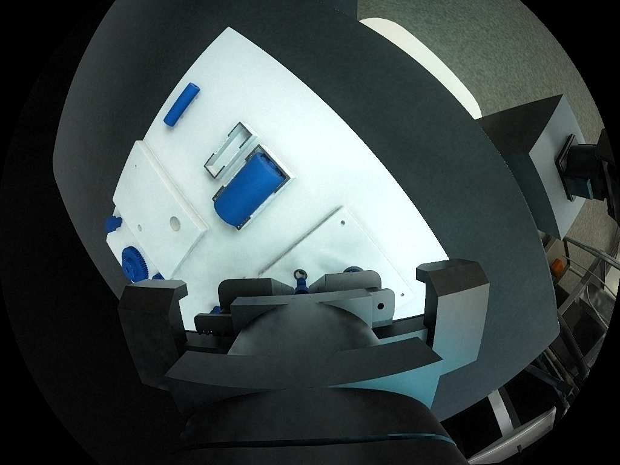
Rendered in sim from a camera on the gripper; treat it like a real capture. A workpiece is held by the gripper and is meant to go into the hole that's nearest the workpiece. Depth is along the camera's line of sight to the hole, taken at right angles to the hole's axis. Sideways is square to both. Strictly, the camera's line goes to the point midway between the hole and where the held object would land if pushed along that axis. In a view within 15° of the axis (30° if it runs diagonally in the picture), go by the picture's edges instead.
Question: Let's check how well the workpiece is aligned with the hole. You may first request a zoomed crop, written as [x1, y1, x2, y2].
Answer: [250, 240, 350, 340]
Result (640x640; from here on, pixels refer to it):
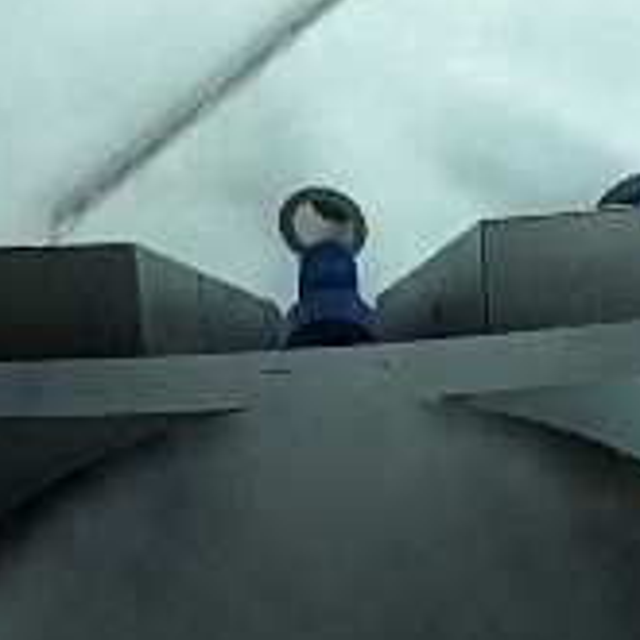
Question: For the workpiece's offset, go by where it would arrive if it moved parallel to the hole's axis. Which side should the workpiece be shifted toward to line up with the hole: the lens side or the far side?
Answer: the lens side
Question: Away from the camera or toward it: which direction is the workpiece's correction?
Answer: Toward the camera.
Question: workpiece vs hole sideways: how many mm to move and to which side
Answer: 2.9 mm, left
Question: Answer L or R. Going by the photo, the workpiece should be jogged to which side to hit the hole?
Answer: L
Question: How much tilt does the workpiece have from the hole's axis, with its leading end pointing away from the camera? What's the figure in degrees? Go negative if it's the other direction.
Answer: 9
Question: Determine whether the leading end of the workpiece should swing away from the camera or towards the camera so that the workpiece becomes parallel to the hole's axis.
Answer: towards
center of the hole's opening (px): [322, 227]
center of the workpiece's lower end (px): [327, 265]
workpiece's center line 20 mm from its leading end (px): [330, 331]
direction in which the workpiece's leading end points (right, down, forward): [-0.05, -0.21, 0.98]
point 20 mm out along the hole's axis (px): [290, 296]
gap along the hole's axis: 7.3 mm
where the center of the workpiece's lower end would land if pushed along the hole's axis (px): [338, 241]
